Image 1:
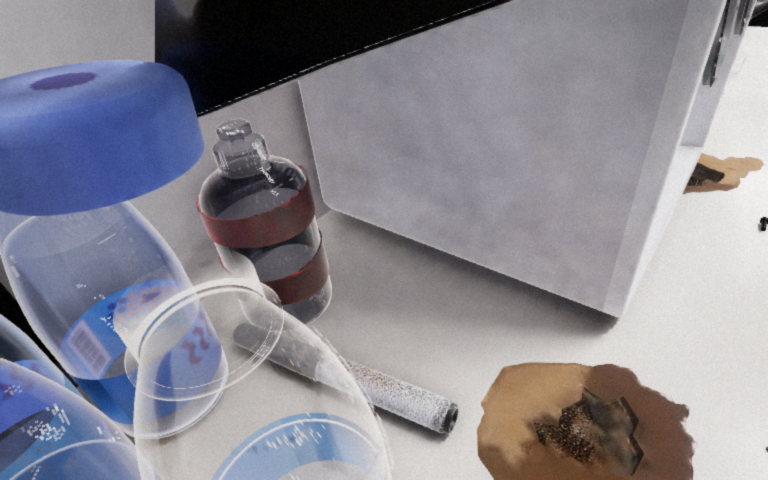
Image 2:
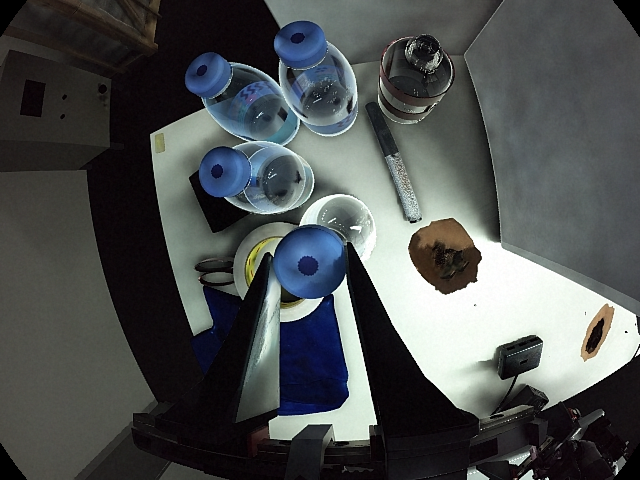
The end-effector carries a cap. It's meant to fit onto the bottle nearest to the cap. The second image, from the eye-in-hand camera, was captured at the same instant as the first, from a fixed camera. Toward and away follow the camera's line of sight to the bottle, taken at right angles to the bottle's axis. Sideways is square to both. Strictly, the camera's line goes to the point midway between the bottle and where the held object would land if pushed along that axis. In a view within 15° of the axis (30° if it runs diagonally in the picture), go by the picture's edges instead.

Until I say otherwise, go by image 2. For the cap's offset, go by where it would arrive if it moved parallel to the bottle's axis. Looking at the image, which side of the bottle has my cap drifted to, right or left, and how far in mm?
Left, 2.1 mm
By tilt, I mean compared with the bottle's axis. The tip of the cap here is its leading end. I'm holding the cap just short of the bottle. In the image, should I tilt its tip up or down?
Down
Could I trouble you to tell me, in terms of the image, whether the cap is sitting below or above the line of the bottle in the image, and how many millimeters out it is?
Above, 3.2 mm
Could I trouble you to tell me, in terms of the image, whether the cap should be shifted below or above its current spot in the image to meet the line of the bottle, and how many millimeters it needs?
Below, 3.2 mm
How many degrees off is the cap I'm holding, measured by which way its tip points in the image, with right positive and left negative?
-4°
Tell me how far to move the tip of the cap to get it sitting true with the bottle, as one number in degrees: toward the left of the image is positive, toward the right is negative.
-4°
